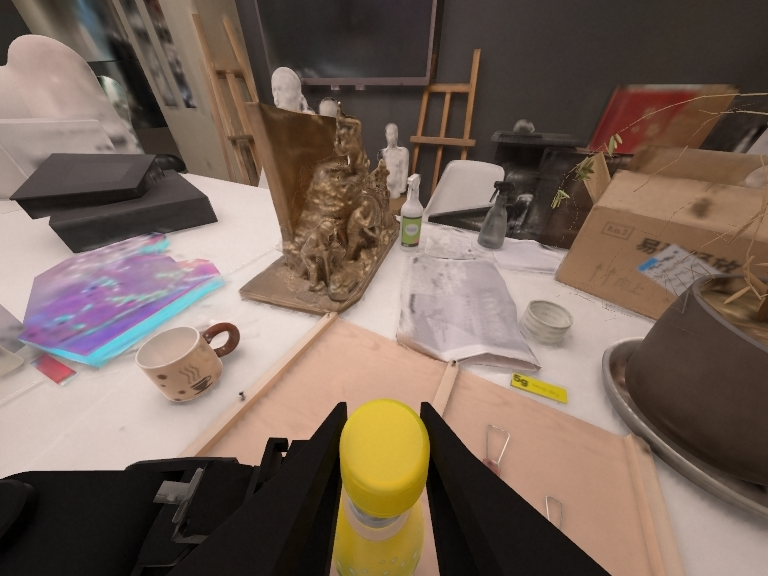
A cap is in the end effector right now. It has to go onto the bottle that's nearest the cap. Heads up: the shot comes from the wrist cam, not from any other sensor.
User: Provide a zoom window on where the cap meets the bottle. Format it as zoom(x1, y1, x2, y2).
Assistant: zoom(290, 370, 470, 550)
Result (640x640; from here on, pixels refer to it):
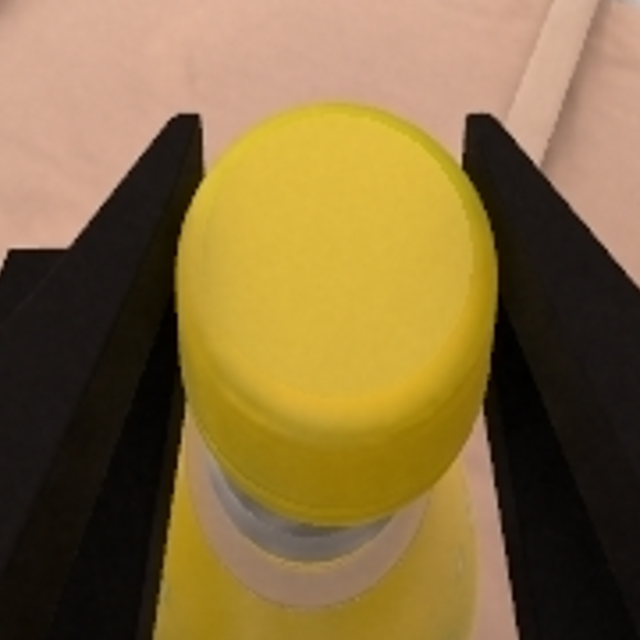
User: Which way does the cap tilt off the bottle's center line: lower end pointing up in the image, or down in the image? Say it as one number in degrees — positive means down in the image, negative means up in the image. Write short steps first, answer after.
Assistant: Lower end at (334, 330)
10 mm back along its center line: (336, 281)
If it were straight, that would be at (336, 294)
The difference has a component of 12.9 px up in the image
At about 11.8 px/mm, that's 12.9 / 11.8 = 1.1 mm
Its upper end leans asin(1.1 / 10) = 6° that way, so its lower end points down in the image
Final answer: 6
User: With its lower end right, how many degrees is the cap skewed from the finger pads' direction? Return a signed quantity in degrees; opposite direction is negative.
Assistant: 0
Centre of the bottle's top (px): (311, 393)
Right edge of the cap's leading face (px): (485, 331)
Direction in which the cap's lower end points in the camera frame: [-0.01, 0.85, 0.53]
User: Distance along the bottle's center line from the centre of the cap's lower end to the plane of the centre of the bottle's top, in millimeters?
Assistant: Unclear from nearly end-on: about 12 to 26 mm. A look from the side would help.
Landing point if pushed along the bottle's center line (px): (332, 393)
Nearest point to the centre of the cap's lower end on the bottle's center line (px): (310, 330)
